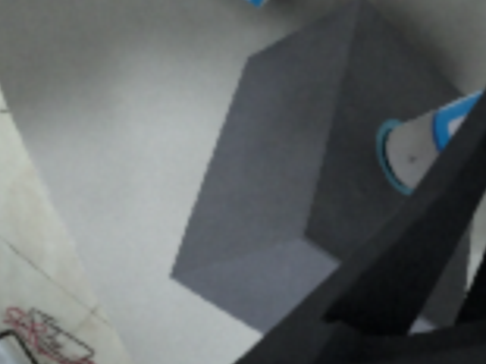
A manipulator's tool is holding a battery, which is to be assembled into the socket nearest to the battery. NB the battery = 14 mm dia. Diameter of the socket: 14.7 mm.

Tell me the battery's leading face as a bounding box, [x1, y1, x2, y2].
[381, 129, 423, 190]
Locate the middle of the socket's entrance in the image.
(403, 157)
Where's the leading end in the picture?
(403, 160)
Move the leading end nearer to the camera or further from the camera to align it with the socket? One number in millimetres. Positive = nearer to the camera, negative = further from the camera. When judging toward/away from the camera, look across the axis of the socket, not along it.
-9.4
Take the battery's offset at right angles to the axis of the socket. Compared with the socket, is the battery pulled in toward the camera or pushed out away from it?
Pulled in
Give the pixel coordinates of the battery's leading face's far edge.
(420, 153)
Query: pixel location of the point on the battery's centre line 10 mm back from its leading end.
(439, 145)
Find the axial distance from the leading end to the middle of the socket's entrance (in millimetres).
6.1
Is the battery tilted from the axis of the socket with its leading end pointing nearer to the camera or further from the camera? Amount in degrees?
1° further
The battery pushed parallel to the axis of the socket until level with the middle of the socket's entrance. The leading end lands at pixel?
(381, 168)
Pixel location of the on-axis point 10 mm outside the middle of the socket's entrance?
(438, 143)
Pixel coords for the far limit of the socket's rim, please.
(419, 151)
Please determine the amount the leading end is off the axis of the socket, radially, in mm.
9.4
